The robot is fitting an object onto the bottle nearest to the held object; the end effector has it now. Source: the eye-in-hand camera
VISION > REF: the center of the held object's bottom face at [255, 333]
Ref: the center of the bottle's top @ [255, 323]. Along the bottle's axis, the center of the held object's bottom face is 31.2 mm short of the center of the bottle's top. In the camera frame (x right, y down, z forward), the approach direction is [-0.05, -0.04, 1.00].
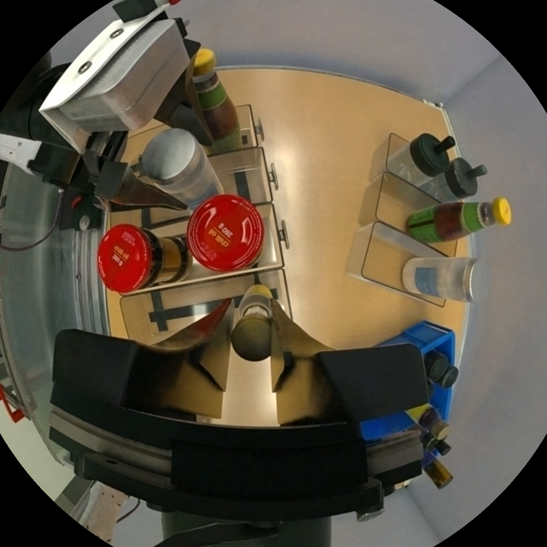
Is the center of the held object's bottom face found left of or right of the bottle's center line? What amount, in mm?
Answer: 0.2 mm right

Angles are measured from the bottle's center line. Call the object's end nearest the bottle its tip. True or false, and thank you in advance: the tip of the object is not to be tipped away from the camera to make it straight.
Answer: True

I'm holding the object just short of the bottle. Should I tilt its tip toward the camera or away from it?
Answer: Toward the camera.

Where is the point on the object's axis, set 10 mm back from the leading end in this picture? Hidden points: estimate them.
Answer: [254, 336]

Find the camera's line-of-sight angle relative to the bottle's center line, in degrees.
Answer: 15

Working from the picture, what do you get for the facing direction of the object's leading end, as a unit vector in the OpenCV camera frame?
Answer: [-0.05, 0.03, 1.00]

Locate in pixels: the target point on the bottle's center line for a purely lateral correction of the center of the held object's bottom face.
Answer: [254, 335]

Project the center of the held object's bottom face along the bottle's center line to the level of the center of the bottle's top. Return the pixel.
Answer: [256, 321]
